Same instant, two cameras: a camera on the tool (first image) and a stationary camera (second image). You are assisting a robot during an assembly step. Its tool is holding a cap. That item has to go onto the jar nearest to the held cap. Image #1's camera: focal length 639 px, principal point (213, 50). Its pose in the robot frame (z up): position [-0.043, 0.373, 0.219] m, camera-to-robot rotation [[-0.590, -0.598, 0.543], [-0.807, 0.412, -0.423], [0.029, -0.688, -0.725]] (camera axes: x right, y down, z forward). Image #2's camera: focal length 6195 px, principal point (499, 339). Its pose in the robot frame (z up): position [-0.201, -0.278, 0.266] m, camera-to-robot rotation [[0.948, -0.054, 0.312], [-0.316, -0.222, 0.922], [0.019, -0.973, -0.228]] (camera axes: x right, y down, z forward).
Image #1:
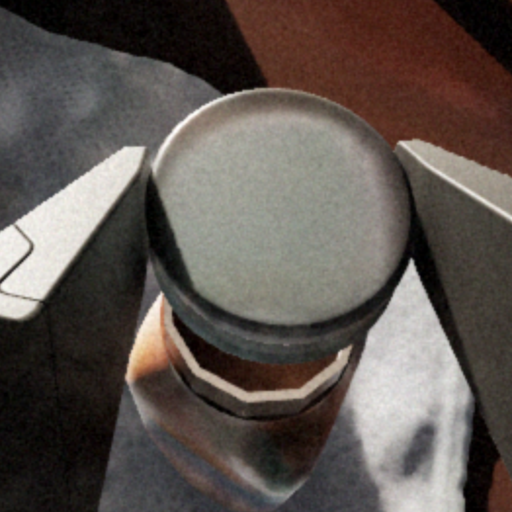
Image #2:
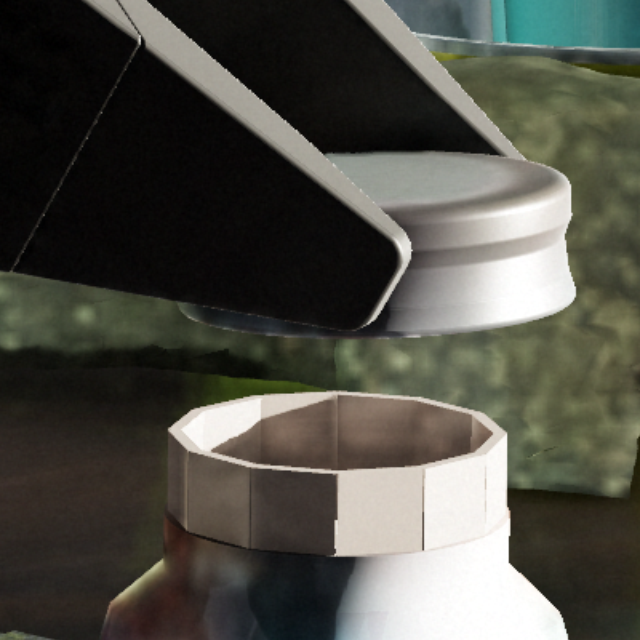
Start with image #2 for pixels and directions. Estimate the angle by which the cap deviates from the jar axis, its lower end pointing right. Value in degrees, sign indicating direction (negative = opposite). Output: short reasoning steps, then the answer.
Lower end at (376, 301)
10 mm back along its center line: (374, 208)
If it were straight, that would be at (378, 209)
The difference has a component of 3.8 px left
At about 9.48 px/mm, that's 3.8 / 9.48 = 0.4 mm
Its rear end leans asin(0.4 / 10) = 2° that way, so its lower end points right
=> 2

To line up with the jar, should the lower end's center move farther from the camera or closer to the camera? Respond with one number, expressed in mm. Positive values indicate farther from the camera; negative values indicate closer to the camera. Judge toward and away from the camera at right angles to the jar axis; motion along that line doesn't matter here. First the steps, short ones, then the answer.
Image #2: lower end at (376, 301), jar at (337, 431)
Image #1: lower end at (273, 230), jar at (261, 293)
Let g be the gap along the axis, d the offset away from image #2's camera, and s the offset to the right in image #2
s ≈ 3.9 mm
In image #2 it looks 13.8 mm out along the axis: 0.97 g + 0.24 d = 13.8
In image #1 it looks -0.1 mm across the axis (right is positive): -0.84 d - 0.54 s = -0.1
Solving: g = 14.8 mm, d = -2.4 mm
=> 2.4

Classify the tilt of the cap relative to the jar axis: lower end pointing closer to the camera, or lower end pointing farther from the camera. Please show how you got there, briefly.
Lower end at (376, 301)
10 mm back along its center line: (374, 208)
If it were straight, that would be at (378, 209)
The difference has a component of 0.8 px farther from the camera
At about 1.97 px/mm, that's 0.8 / 1.97 = 0.4 mm
Its rear end leans asin(0.4 / 10) = 2° that way, so its lower end points closer to the camera
=> Closer

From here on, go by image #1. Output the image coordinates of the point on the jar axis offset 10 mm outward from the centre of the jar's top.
(266, 268)

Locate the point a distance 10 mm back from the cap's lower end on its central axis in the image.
(278, 202)

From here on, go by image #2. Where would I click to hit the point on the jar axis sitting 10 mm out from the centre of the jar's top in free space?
(339, 340)

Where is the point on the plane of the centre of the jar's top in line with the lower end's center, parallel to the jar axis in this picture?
(374, 437)

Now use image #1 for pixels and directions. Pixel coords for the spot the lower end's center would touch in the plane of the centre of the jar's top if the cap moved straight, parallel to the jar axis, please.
(265, 269)
